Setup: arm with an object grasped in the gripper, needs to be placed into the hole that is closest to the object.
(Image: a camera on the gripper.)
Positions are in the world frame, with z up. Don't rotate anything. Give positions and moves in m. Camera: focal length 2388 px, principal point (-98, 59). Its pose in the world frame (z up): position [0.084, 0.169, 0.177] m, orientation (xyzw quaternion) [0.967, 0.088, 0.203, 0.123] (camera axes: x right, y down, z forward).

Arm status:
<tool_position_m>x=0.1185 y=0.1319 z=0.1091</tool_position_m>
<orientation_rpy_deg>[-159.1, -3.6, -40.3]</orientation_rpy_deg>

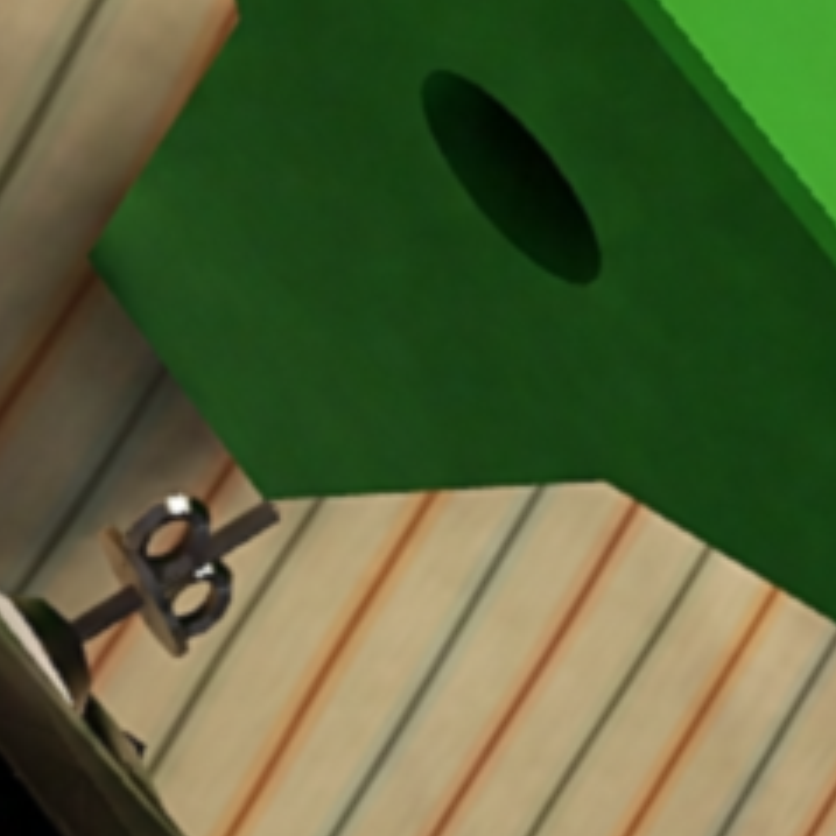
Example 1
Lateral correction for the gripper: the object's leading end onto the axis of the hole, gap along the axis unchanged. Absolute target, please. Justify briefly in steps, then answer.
Now at x=0.1185 y=0.1319 z=0.1091
Move by x=-0.0021 y=0.0022 z=-0.0028
x: 0.1185 - 0.0021 = 0.1164
y: 0.1319 + 0.0022 = 0.1341
z: 0.1091 - 0.0028 = 0.1063
=> x=0.1164 y=0.1341 z=0.1063
